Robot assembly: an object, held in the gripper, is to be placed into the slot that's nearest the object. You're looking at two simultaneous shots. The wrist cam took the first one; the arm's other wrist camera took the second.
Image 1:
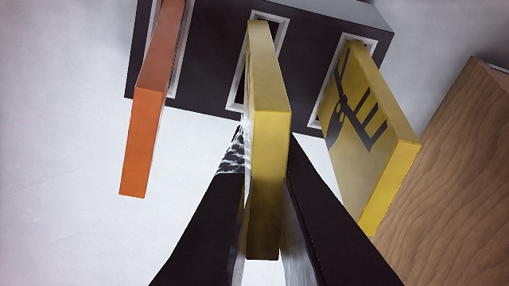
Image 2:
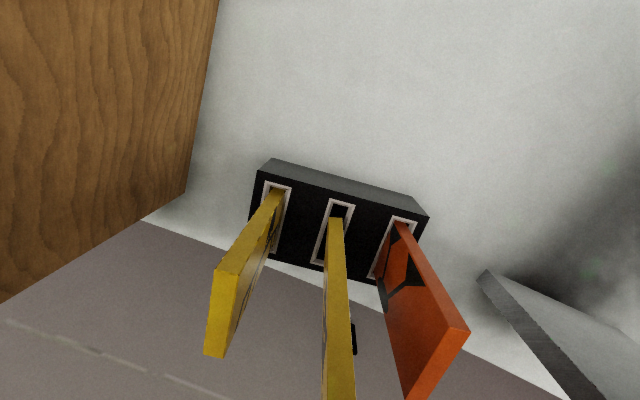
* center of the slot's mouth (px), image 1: (255, 66)
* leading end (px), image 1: (255, 67)
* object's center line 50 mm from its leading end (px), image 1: (259, 115)
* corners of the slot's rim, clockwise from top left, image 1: (255, 15), (283, 22), (256, 111), (230, 106)
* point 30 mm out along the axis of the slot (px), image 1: (260, 105)
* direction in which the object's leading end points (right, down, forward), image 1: [-0.03, -0.41, 0.91]
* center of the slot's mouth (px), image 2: (331, 235)
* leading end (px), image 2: (332, 243)
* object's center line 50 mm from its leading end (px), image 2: (333, 335)
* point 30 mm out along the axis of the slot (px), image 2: (331, 269)
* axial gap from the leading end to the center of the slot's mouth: 4.8 mm
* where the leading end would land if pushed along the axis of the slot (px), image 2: (332, 238)
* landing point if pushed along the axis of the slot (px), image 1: (254, 61)
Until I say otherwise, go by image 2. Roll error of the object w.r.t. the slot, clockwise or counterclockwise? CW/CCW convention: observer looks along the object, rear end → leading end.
counterclockwise
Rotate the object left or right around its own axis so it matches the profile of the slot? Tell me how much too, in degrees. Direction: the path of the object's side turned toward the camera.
right, 11.2 degrees
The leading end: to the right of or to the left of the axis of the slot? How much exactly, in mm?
right, 0.5 mm
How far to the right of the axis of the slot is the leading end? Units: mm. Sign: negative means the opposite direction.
+0.5
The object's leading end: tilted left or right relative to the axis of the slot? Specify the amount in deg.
left, 0.8 degrees
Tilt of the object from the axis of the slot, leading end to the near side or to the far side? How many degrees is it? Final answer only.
near side, 9.7 degrees
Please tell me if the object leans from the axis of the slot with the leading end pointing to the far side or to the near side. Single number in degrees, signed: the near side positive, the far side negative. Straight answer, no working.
+9.7
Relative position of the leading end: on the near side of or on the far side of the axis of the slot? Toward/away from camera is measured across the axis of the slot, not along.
far side
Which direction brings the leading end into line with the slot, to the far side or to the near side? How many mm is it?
near side, 2.1 mm
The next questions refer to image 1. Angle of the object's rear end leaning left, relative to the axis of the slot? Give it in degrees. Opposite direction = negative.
0.0
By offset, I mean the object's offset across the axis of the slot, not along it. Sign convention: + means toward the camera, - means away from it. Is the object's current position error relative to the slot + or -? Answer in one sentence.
The error is +.
